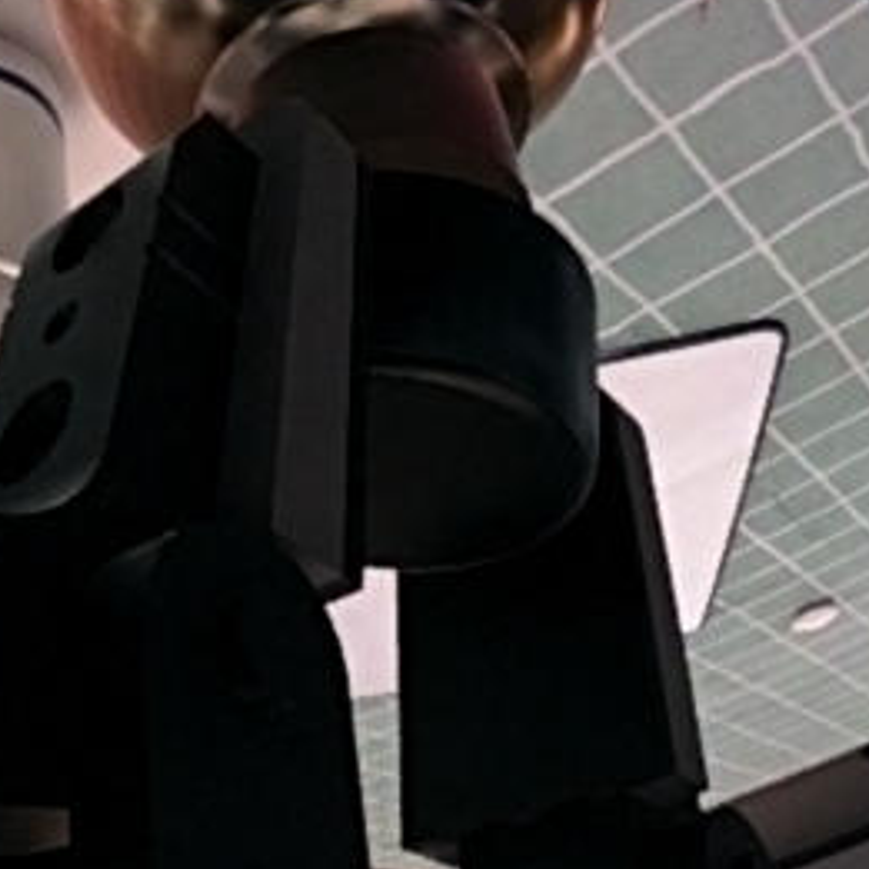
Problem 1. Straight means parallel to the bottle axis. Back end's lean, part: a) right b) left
b
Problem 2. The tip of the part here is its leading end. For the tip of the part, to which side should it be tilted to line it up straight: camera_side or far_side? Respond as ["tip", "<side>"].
["tip", "camera_side"]
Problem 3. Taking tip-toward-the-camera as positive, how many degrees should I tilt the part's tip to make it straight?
3 degrees
